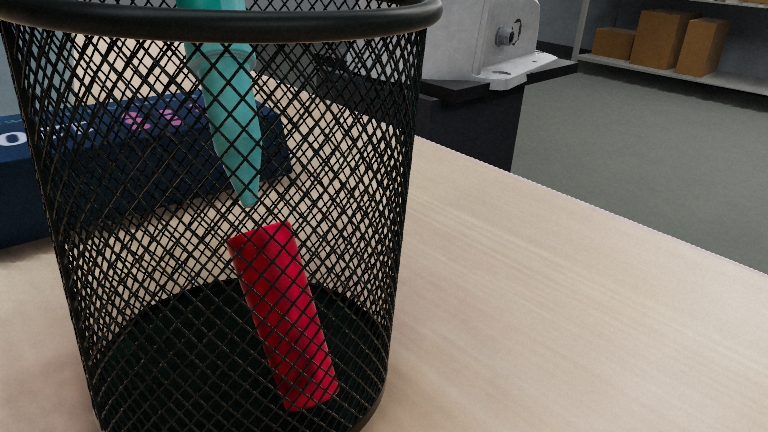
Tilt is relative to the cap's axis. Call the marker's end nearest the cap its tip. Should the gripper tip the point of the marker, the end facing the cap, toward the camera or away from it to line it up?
Away from it
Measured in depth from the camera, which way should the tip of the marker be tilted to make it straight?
Away from the camera
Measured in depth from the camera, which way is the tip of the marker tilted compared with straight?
Toward the camera
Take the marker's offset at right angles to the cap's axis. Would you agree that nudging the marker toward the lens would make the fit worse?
Yes
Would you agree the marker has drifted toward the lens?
Yes
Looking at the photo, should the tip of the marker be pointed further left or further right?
It should be pointed further right.
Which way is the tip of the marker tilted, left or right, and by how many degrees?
Left, 7 degrees
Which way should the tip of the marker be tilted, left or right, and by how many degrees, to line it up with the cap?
Right, 7 degrees
